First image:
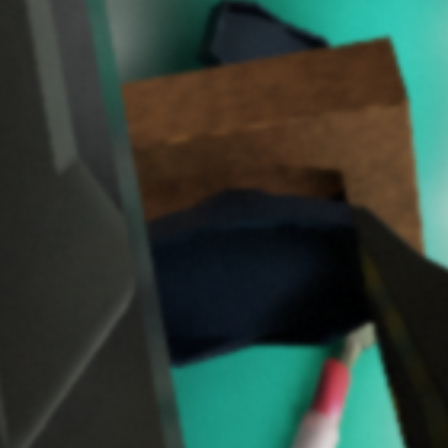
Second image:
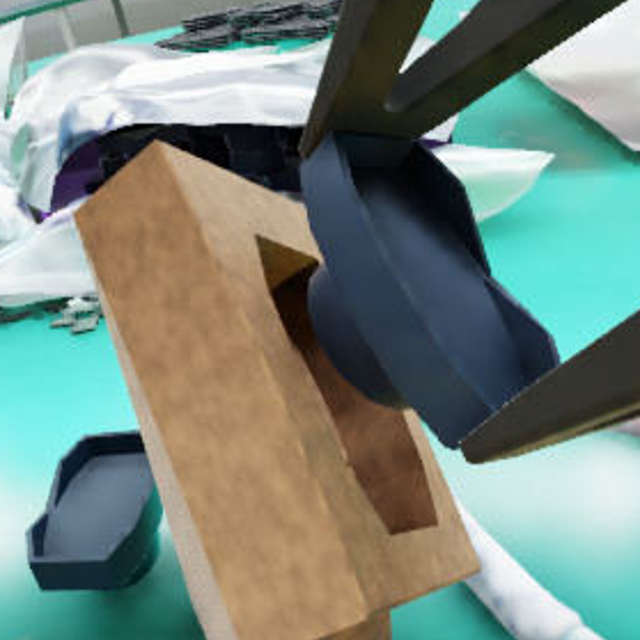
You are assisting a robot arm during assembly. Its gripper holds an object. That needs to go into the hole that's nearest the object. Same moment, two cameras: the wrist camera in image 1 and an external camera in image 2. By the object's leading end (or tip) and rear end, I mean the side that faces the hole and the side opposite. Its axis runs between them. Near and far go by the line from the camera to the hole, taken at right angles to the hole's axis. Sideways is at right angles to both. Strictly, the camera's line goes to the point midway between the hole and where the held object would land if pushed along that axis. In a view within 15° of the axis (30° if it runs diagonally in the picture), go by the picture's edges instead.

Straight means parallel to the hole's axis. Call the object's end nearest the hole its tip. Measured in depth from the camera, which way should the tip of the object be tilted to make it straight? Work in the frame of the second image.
Toward the camera

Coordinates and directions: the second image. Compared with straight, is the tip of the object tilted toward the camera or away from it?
The tip is tilted 22° away from the camera.

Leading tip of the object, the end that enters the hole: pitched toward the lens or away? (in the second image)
Away

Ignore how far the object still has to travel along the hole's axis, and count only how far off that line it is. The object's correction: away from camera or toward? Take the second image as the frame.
Away from the camera.

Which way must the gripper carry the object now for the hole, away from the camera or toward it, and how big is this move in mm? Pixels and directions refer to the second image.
Away from the camera, 2.4 mm.

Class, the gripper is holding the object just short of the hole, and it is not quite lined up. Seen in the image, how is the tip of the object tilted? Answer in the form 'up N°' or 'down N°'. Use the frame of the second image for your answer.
down 8°

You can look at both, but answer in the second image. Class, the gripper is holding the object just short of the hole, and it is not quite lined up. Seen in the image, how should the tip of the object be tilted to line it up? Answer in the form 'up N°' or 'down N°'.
up 8°

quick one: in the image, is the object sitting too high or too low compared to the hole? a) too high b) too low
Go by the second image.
a

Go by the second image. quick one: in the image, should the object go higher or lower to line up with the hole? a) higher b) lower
b
